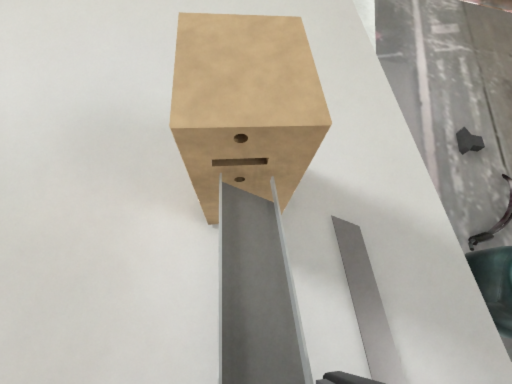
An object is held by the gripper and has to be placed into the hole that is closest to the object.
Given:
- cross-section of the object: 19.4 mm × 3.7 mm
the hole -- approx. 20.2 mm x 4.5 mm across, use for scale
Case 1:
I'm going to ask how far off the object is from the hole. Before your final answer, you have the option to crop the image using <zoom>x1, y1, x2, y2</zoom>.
<zoom>80, 84, 380, 384</zoom>
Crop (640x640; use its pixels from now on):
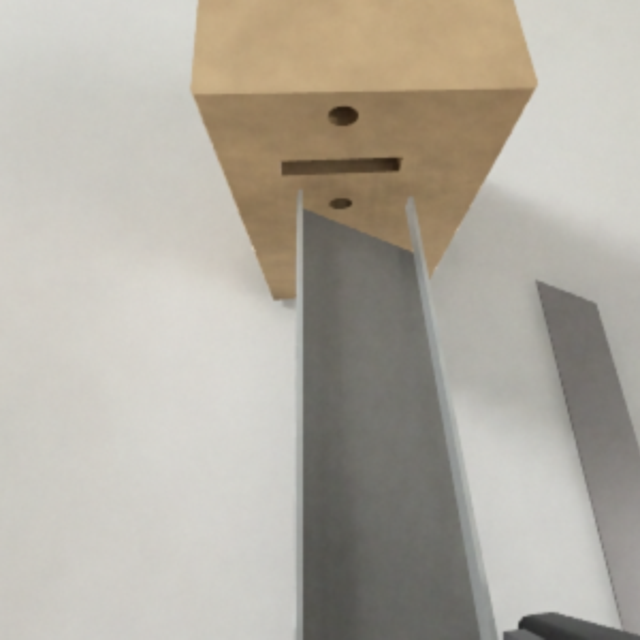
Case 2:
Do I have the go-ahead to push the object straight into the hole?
Not yet. Swing the object's tail end 14 degrees to the far side, pivoting on its leading end. Twist it 8 degrees counterclockwise, as seen from its tail end. Move the object 2 mm left and 3 mm to the near side. Then slide it straight in.
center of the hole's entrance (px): (341, 166)
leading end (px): (355, 200)
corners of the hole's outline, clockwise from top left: (278, 161), (402, 157), (399, 171), (281, 175)
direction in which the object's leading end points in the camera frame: [-0.09, -0.78, 0.62]
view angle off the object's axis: 48 degrees
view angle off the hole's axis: 58 degrees
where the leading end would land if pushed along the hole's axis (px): (353, 175)
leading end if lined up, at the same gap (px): (343, 191)
